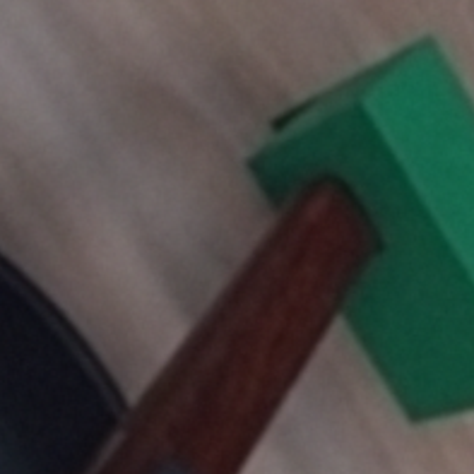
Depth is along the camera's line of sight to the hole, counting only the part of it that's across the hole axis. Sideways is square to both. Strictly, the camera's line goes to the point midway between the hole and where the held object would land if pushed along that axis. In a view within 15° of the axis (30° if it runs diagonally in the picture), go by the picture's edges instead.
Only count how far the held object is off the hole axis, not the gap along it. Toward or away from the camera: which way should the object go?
Away from the camera

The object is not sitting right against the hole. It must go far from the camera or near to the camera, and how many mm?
Far from the camera, by 2 mm.

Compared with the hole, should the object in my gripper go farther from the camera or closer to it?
It should go farther from the camera.

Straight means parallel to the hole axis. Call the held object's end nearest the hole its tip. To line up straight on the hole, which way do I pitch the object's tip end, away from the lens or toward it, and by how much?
Away from the lens, 5°

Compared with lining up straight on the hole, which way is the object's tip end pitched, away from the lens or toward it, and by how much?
Toward the lens, 5°

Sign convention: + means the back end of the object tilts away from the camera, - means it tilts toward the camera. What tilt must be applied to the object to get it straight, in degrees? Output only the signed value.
-5

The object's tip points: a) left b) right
a
